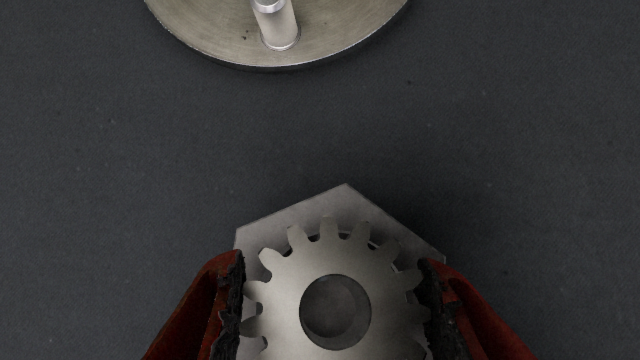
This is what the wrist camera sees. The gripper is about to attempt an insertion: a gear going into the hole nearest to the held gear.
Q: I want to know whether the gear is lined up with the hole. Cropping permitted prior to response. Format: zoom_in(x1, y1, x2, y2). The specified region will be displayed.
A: zoom_in(200, 80, 480, 360)
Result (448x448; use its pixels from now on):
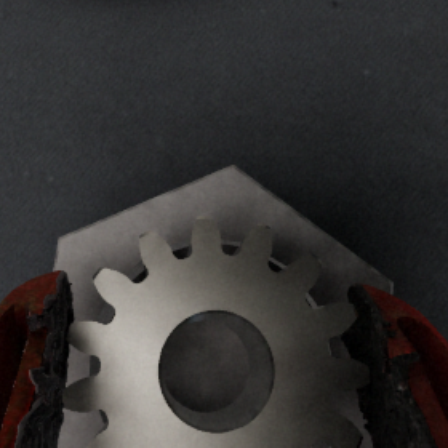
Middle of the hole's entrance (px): (208, 360)
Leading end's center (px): (205, 365)
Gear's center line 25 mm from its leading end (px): (216, 369)
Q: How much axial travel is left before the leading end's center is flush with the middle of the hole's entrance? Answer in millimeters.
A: Unclear from nearly end-on: about 0 to 11 mm. A side view would help.
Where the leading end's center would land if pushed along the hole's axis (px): (206, 362)
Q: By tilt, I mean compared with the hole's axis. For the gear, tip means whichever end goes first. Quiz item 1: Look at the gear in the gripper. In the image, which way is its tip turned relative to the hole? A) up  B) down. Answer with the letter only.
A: B
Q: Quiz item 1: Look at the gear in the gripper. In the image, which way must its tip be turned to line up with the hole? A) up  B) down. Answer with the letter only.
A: A
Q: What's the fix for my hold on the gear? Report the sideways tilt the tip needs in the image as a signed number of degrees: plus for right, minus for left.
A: 7°
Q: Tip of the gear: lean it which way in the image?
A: Right
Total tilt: 9°
